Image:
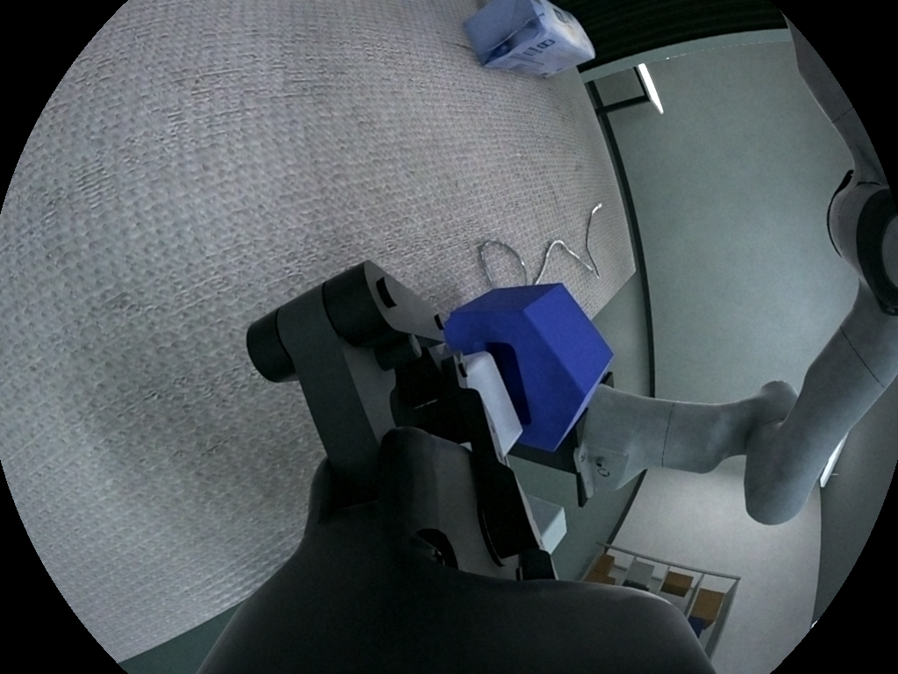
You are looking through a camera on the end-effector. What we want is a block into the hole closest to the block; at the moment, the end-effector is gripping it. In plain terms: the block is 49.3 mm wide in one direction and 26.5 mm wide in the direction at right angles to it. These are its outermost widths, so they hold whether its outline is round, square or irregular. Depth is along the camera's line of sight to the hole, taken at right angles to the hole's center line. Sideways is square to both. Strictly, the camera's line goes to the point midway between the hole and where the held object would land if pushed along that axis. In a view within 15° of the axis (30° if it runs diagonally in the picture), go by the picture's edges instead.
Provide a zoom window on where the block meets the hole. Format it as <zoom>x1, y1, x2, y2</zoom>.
<zoom>410, 310, 580, 480</zoom>
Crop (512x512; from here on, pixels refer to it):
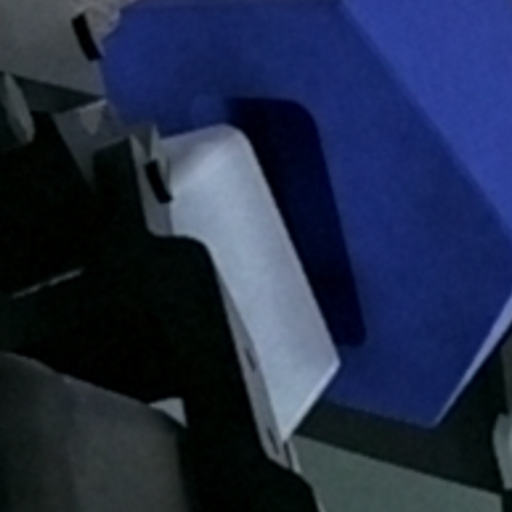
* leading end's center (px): (232, 264)
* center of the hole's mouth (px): (279, 225)
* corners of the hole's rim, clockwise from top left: (184, 94), (310, 100), (370, 351), (253, 323)
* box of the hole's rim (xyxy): [184, 94, 370, 351]
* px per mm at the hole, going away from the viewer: 3.6
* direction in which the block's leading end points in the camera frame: [0.57, -0.36, 0.74]
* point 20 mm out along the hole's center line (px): (208, 287)
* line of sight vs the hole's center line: 50.7°
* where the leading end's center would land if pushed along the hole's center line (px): (271, 229)
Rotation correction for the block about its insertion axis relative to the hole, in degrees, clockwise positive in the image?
+11.5
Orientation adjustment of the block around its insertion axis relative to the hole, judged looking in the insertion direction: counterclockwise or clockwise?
clockwise
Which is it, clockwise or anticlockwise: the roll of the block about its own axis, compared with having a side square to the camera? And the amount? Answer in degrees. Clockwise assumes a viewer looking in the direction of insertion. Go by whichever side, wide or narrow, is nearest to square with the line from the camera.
clockwise, 29.0°
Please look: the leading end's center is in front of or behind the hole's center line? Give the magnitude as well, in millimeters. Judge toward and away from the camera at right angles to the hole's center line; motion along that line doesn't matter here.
behind, 3 mm
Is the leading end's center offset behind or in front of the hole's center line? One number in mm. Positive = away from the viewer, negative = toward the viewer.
+3
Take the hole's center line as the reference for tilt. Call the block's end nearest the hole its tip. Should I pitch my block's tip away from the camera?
No.
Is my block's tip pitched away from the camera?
Yes.
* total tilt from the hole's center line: 10.9°
